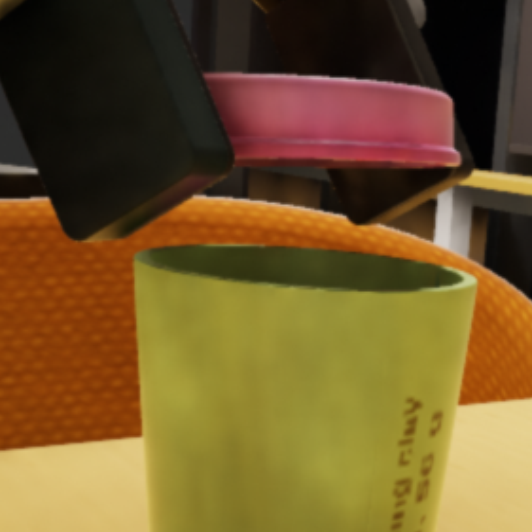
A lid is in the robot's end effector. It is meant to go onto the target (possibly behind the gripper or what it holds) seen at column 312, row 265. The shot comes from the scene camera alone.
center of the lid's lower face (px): (279, 163)
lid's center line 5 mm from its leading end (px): (278, 125)
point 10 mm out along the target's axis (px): (317, 191)
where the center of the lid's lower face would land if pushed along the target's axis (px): (274, 258)
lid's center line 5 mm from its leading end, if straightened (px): (281, 125)
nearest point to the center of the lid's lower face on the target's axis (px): (318, 167)

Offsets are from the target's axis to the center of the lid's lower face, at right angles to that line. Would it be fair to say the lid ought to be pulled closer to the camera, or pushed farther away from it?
pulled

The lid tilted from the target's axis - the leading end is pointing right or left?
right

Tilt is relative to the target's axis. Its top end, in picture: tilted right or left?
left

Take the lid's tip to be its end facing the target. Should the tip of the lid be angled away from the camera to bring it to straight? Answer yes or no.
yes

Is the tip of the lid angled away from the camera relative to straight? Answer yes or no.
no
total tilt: 6°
